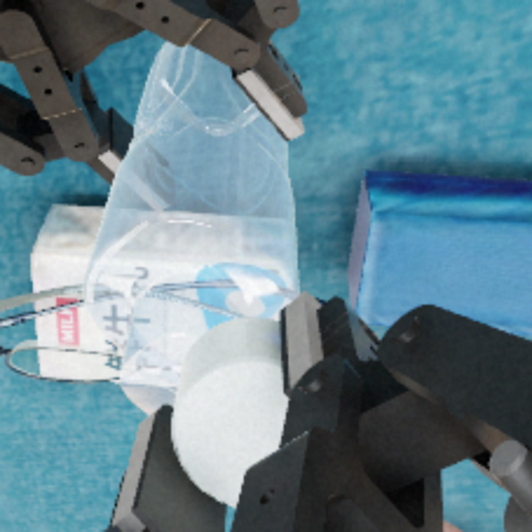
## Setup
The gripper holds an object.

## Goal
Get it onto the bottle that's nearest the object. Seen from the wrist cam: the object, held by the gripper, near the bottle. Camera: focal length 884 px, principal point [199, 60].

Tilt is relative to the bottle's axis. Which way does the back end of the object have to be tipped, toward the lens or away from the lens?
Away from the lens
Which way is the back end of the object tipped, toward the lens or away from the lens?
Toward the lens
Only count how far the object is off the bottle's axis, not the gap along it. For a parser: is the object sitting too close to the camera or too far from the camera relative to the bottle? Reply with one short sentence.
It is too close to the camera.
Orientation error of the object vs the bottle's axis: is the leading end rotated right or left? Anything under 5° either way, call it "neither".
neither
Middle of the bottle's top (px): [181, 384]
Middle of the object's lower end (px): [257, 389]
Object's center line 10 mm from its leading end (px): [256, 414]
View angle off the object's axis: 29°
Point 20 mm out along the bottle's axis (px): [172, 452]
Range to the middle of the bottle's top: 21.5 cm
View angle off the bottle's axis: 42°
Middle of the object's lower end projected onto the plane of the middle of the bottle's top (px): [257, 371]
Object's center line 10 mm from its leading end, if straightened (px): [256, 424]
